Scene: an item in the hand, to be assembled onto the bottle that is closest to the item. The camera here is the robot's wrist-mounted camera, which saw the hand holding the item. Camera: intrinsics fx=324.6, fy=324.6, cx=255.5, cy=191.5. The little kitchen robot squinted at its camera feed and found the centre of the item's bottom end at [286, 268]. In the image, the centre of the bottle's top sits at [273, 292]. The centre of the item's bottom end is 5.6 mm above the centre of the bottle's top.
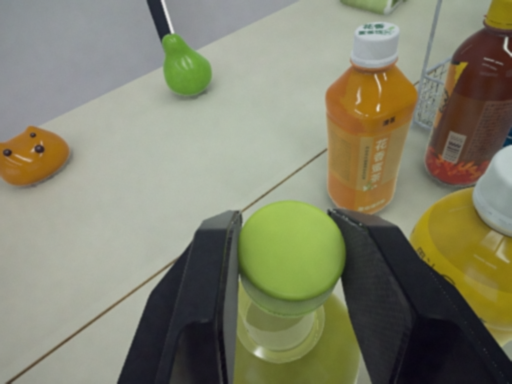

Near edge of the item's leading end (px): [297, 317]
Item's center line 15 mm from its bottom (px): [290, 249]
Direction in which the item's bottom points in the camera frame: [0.02, 0.55, 0.84]
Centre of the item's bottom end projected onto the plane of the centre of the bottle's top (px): [288, 277]
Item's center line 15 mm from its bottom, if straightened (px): [282, 241]
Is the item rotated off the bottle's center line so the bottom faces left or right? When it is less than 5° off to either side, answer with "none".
Left
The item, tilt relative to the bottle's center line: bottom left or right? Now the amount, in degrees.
Left, 7°
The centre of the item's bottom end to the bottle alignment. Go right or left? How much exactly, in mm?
Left, 6 mm
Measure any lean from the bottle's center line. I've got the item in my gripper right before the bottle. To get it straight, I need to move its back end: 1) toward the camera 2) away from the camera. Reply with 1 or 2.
2
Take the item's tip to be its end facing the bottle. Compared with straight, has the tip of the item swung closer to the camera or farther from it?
farther
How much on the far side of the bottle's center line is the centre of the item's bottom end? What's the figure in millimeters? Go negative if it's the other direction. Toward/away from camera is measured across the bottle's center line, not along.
4
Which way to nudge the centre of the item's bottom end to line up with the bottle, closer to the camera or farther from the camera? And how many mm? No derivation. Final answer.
Closer, 4 mm
